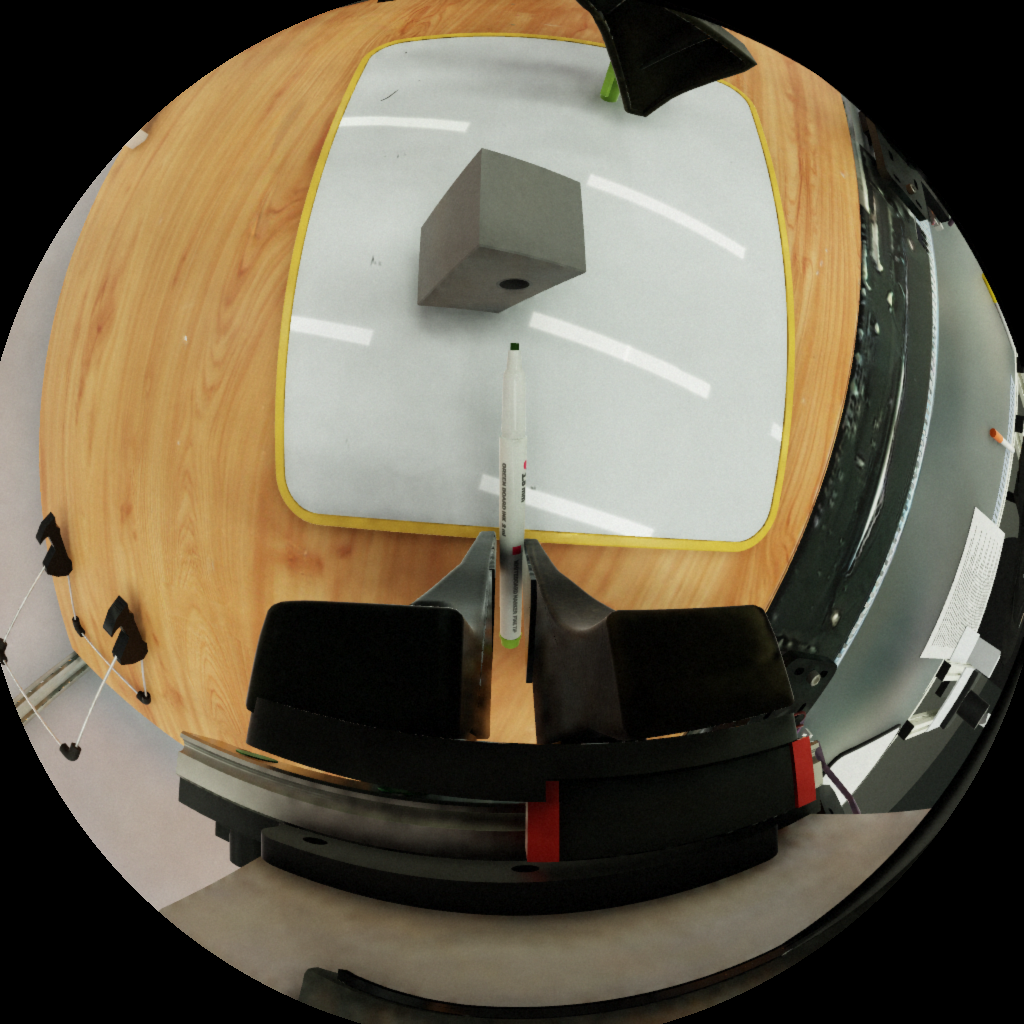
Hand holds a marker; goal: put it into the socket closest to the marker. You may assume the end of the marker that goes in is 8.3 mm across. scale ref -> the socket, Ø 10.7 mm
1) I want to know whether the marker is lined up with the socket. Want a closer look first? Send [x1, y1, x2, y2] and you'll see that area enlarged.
[380, 210, 590, 420]
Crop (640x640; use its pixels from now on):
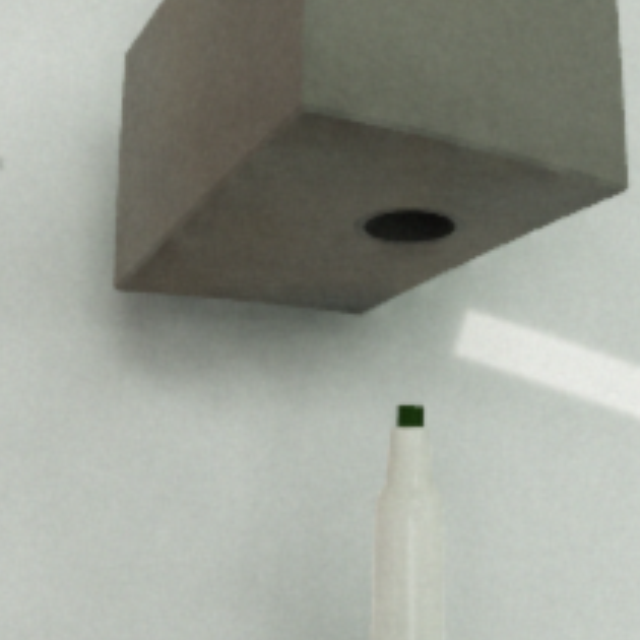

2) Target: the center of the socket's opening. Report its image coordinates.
(409, 227)

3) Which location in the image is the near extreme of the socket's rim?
(409, 211)

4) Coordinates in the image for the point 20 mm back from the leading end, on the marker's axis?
(408, 581)

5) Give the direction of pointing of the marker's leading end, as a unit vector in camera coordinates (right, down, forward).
[0.01, -0.91, -0.43]

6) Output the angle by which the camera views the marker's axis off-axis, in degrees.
89°

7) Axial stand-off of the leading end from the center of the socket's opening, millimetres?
24.0 mm

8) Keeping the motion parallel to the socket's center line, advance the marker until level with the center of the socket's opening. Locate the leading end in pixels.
(409, 208)

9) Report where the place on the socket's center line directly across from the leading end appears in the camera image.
(410, 416)

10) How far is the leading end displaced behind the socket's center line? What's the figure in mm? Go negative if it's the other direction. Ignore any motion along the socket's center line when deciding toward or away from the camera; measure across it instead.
-6.3

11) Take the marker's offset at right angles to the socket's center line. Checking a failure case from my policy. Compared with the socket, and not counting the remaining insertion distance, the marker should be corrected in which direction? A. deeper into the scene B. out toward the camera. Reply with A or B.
A

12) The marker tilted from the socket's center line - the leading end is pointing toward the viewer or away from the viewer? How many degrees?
Toward, 11°

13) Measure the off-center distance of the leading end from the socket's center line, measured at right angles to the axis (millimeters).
6.3 mm
